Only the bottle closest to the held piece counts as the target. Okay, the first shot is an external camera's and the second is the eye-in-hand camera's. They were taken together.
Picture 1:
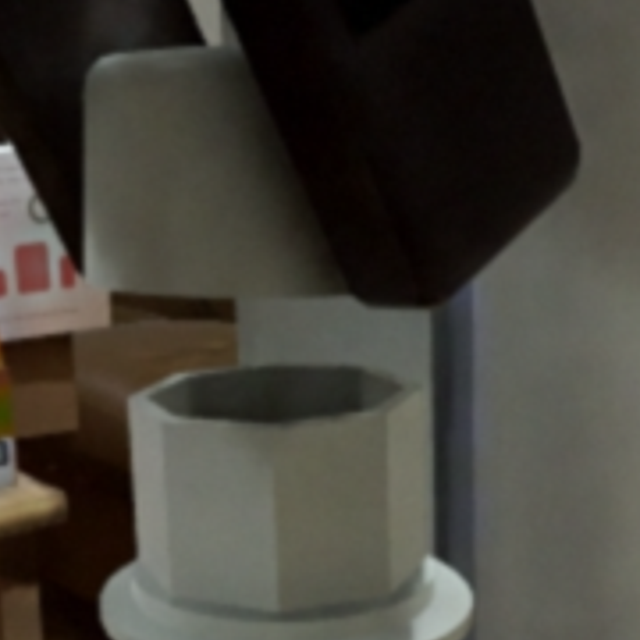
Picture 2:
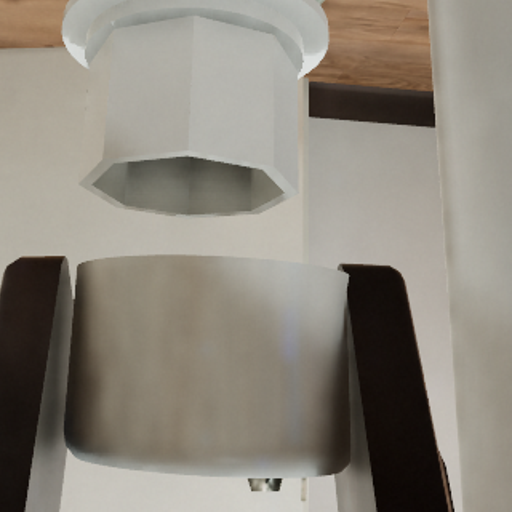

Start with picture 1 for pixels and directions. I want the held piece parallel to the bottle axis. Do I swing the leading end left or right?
Right
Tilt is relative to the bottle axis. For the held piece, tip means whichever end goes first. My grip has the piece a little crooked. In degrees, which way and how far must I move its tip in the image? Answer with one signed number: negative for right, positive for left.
-3°
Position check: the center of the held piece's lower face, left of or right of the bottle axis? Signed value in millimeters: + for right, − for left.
-1
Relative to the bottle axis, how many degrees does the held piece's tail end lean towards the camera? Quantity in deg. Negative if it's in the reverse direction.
-4
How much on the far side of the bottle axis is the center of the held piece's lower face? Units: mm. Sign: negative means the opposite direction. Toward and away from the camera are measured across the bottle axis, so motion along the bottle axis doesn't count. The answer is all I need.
4
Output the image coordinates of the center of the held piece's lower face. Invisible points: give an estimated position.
(257, 279)
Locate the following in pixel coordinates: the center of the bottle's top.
(271, 390)
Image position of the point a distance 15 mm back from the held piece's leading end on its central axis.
(261, 103)
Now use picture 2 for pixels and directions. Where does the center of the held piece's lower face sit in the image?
(213, 275)
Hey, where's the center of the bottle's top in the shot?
(188, 190)
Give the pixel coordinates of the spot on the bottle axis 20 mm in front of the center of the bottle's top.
(177, 375)
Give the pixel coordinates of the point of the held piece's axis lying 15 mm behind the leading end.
(208, 419)
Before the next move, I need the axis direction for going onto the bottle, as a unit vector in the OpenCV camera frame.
[0.06, -0.93, 0.38]
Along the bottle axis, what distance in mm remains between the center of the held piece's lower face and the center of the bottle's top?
9 mm
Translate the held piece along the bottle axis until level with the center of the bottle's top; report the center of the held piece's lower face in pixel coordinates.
(216, 196)
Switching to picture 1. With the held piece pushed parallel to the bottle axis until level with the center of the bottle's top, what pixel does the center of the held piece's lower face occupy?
(261, 380)
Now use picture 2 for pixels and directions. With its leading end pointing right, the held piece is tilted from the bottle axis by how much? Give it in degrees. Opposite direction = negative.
-1
